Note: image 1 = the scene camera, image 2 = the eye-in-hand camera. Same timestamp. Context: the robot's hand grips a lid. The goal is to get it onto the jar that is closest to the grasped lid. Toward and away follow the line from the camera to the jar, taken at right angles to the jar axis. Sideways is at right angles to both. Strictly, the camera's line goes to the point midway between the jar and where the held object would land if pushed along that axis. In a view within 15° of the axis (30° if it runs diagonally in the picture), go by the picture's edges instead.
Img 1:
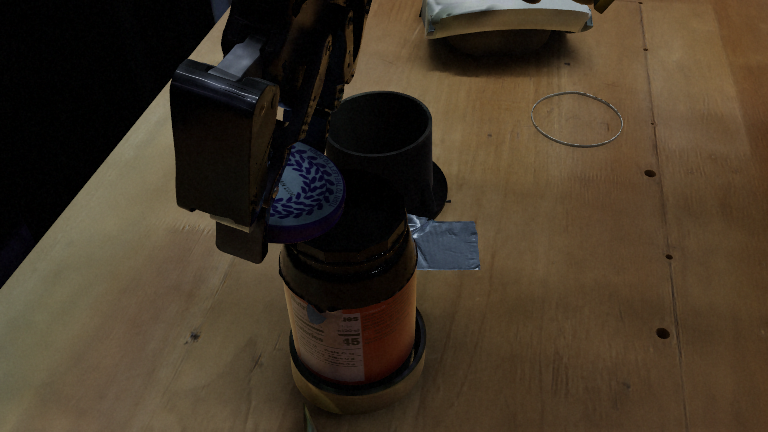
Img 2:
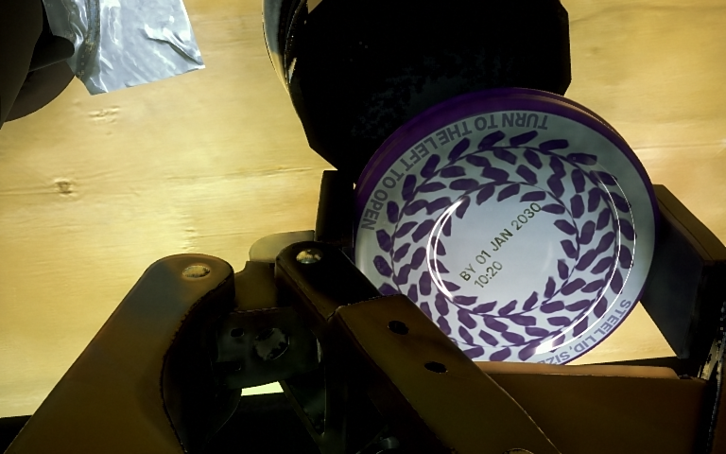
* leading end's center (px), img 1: x=274, y=192
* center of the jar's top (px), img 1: x=344, y=208
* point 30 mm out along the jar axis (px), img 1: x=340, y=160
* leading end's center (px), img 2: x=496, y=236
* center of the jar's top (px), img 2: x=433, y=83
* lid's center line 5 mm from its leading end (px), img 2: x=500, y=246
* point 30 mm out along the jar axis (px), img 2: x=463, y=161
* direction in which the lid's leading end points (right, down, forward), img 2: [0.00, -0.42, 0.91]
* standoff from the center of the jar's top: 16 mm
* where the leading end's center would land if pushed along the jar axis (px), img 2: x=479, y=193
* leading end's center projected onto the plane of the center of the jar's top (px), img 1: x=278, y=217
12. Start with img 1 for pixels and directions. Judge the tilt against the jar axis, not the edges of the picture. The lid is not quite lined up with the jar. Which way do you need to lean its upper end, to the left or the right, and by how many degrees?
To the left, 15°
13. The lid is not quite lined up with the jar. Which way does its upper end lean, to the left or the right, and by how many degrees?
To the right, 15°
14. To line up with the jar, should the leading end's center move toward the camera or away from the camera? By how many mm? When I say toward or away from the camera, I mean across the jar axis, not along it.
0 mm
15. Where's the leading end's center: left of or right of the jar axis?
left
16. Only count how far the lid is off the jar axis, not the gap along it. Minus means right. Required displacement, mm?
-32 mm
